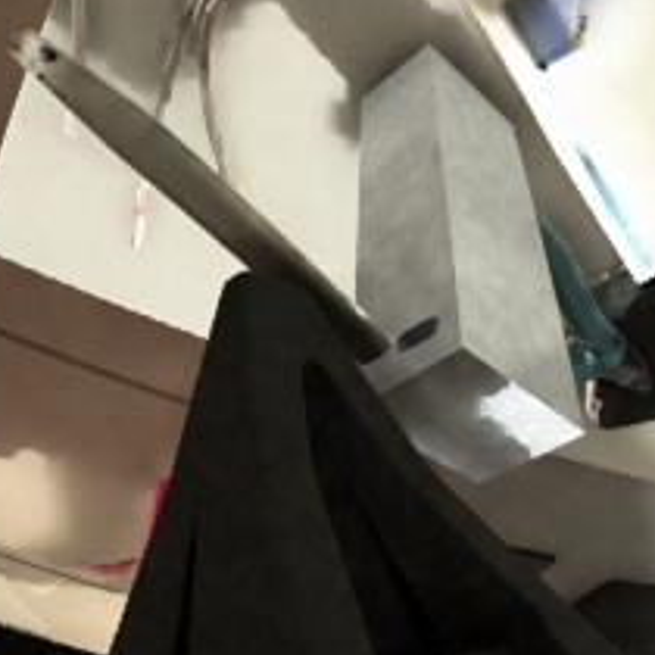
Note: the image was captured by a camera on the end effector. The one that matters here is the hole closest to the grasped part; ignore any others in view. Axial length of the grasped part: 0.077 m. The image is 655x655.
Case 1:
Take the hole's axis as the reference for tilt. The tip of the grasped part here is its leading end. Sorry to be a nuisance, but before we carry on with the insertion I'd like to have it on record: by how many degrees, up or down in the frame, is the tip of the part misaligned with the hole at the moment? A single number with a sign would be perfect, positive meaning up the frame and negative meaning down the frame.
-6°
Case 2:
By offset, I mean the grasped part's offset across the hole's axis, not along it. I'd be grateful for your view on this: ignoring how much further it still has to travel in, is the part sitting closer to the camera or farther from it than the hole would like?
farther
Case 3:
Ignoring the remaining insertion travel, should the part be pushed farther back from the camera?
No.
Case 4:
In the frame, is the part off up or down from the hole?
down
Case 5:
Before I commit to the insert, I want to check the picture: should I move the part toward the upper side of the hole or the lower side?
Move it toward the upper side in the picture.
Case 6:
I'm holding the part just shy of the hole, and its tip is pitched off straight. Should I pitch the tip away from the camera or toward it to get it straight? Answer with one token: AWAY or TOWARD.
AWAY
